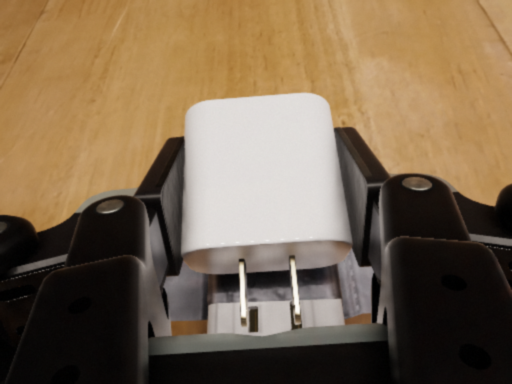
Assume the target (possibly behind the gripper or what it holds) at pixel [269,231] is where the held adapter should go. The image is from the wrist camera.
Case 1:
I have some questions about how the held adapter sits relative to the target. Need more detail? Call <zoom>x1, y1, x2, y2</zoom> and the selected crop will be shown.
<zoom>160, 60, 430, 330</zoom>
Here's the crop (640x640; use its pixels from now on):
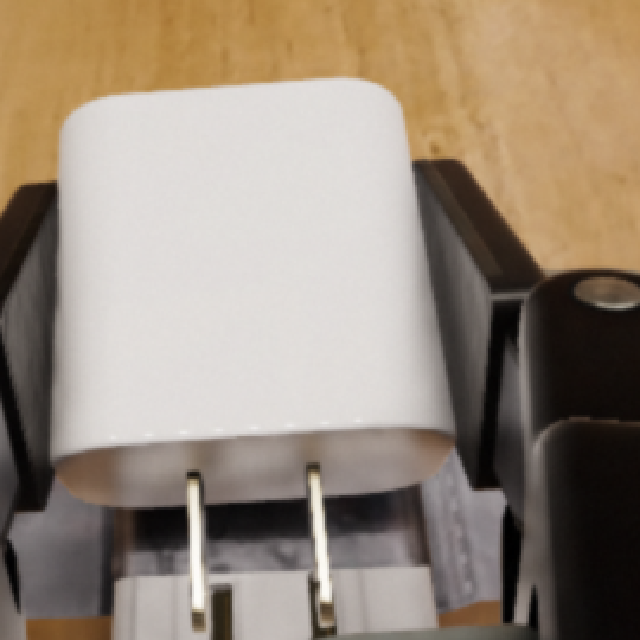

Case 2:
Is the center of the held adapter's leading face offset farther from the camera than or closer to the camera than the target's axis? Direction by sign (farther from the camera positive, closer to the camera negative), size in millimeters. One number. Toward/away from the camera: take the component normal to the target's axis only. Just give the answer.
3.0

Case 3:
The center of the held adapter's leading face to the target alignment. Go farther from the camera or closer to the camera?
closer

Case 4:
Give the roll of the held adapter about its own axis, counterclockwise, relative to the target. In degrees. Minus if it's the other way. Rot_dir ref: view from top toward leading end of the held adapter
1

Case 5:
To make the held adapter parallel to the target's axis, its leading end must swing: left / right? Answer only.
right

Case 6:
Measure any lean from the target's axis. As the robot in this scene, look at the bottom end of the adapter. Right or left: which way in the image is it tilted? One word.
left

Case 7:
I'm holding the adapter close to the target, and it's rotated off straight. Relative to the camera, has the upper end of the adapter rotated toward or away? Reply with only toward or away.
toward

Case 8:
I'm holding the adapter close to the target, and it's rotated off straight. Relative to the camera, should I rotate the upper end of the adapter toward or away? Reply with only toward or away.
away
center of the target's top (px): (258, 407)
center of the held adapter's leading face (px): (246, 345)
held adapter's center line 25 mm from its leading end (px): (238, 255)
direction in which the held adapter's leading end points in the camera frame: [0.05, 0.42, 0.91]
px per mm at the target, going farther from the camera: 6.2
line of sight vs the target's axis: 29°
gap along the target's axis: 11.8 mm
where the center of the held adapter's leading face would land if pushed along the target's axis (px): (256, 389)
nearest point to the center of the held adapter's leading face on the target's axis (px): (249, 365)
